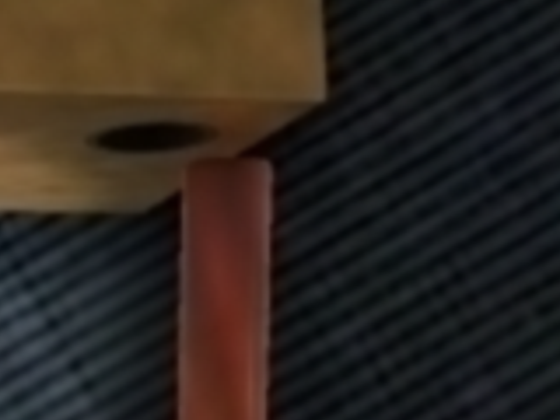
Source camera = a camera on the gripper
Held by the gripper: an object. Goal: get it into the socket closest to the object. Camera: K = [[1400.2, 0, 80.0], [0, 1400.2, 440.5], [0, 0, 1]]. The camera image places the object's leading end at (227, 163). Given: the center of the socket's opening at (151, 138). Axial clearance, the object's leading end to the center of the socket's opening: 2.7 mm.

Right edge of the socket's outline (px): (208, 134)
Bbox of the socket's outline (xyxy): [95, 123, 208, 151]
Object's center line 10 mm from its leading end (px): (224, 269)
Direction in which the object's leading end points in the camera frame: [0.01, -1.00, -0.06]
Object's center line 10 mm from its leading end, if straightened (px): (232, 268)
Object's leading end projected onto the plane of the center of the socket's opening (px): (225, 134)
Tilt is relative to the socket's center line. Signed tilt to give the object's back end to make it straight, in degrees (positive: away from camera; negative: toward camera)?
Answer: -5°
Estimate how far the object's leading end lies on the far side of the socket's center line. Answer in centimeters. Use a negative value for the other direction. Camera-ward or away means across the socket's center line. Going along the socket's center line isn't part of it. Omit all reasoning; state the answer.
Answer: +0.06
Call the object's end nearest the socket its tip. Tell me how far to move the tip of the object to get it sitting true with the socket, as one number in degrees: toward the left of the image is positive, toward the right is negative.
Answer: 4°
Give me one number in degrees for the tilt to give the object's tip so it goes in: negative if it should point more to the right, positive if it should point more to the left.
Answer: +4°
